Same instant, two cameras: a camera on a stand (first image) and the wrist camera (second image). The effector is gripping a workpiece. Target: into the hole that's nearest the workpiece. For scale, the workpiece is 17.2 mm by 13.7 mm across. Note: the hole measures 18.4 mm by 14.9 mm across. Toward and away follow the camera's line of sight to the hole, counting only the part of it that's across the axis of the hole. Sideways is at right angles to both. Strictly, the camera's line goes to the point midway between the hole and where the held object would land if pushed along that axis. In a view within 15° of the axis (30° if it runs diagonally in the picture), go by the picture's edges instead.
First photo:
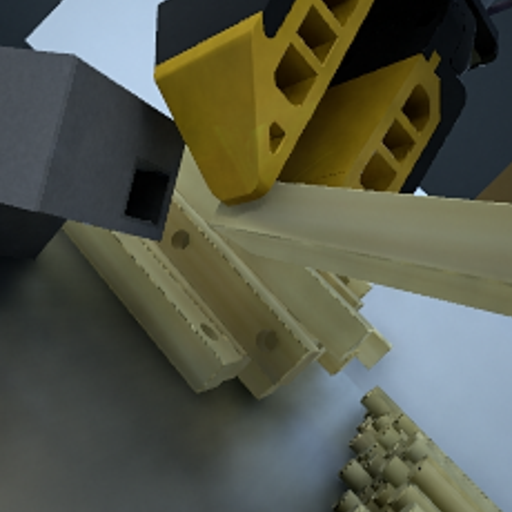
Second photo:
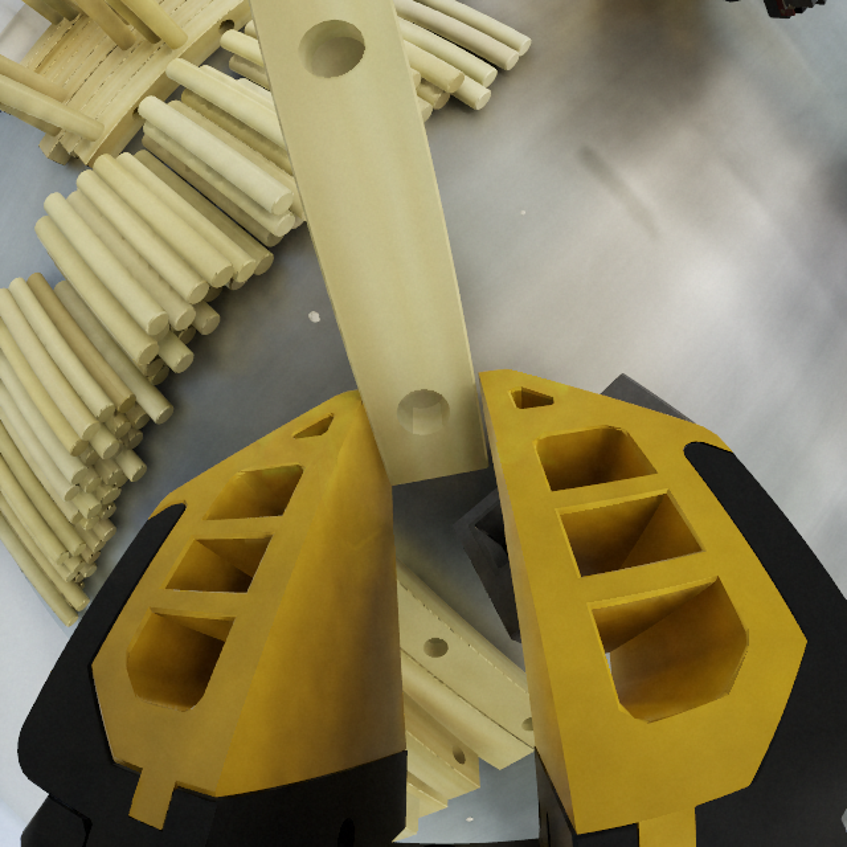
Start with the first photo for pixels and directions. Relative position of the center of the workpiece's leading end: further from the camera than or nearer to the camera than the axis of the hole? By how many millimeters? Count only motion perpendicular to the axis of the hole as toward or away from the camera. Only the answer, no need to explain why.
0.3 mm further
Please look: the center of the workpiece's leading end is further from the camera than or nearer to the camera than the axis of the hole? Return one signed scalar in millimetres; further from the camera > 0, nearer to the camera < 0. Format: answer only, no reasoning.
0.3
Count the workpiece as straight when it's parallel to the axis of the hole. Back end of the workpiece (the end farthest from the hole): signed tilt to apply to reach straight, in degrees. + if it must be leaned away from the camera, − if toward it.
28°
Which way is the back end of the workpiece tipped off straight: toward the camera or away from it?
The back end is tipped toward the camera.
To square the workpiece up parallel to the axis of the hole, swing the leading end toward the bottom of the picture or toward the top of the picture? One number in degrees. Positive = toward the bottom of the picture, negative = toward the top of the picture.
-2
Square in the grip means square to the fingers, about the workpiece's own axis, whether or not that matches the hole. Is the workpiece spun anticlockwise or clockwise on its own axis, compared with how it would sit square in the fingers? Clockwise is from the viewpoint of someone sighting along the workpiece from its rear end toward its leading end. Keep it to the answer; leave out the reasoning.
anticlockwise
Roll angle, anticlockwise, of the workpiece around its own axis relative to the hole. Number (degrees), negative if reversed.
-15
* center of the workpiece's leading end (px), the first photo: (241, 216)
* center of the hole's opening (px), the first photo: (148, 194)
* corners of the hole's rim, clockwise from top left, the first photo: (138, 160), (169, 175), (157, 224), (124, 214)
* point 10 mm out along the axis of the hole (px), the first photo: (178, 200)
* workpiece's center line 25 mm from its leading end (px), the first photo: (311, 228)
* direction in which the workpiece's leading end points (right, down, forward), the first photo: [-0.60, -0.13, 0.79]
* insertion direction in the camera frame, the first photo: [-0.89, -0.21, 0.41]
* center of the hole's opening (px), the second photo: (516, 520)
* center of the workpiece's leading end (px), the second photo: (437, 454)
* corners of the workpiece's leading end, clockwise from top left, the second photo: (392, 441), (478, 424), (489, 469), (390, 487)
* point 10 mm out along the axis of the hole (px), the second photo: (494, 501)
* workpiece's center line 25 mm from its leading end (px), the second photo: (406, 327)
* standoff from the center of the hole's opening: 29.0 mm
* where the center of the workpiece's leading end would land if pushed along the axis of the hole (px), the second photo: (514, 520)
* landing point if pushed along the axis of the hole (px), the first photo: (148, 196)
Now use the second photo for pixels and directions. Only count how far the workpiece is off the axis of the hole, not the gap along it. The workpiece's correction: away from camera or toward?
Toward the camera.
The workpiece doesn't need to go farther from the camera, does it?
No, it doesn't.
